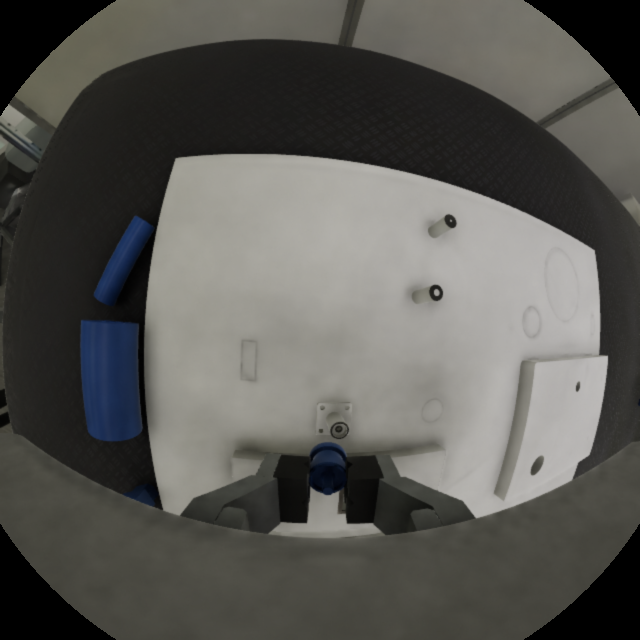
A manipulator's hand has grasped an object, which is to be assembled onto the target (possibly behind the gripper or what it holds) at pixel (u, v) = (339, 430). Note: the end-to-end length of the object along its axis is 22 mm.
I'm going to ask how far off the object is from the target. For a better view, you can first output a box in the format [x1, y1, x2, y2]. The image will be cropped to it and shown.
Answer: [260, 390, 380, 510]
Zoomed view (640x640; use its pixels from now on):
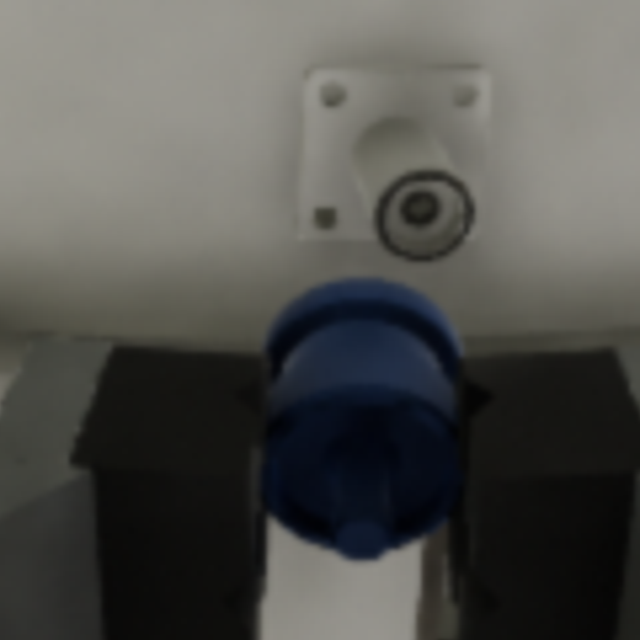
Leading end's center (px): [361, 362]
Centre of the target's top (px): [425, 218]
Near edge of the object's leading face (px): [327, 279]
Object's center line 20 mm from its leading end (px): [361, 519]
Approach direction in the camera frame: [-0.11, 0.03, 0.99]
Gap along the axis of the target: 17 mm
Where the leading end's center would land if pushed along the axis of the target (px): [331, 266]

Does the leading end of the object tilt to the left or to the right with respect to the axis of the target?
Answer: Right

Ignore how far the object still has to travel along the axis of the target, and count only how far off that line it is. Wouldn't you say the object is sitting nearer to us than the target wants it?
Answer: No

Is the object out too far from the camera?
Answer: Yes
